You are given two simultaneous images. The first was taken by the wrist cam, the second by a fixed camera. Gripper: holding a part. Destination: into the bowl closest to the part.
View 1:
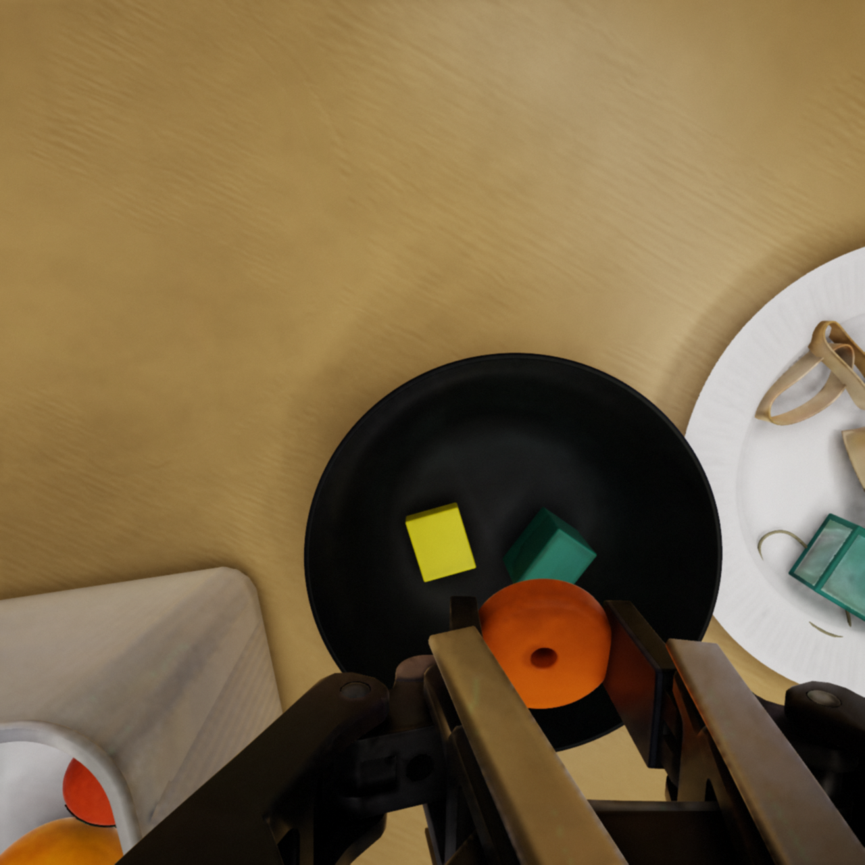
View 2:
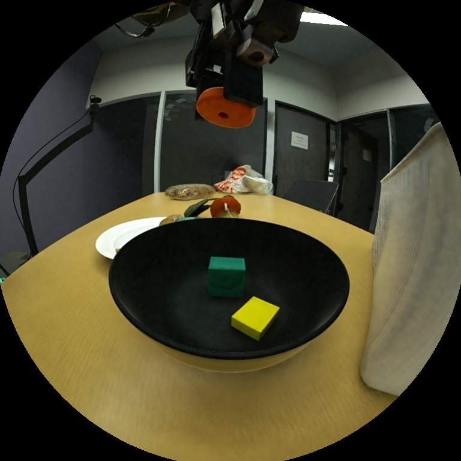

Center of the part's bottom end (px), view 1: (538, 631)
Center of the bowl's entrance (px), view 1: (511, 563)
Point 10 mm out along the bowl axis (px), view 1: (514, 572)
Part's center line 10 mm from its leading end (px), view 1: (544, 659)
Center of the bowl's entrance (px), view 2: (230, 245)
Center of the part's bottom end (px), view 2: (223, 115)
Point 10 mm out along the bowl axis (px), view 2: (231, 233)
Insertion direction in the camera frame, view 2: [-0.04, 0.95, 0.32]
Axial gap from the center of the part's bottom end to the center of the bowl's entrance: 89.1 mm
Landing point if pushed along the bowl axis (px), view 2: (218, 250)
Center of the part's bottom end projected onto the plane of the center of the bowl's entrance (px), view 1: (505, 535)

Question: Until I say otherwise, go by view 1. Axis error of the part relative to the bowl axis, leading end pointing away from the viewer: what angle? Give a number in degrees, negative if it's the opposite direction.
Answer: -16

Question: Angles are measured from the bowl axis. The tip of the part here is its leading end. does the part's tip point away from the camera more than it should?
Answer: no

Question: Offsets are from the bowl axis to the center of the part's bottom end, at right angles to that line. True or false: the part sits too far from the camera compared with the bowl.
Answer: False

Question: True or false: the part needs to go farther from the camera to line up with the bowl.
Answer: True

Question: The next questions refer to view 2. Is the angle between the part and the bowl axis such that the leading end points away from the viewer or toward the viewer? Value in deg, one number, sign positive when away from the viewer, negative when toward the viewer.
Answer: -10

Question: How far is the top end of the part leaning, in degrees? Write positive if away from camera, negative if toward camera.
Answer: +10°
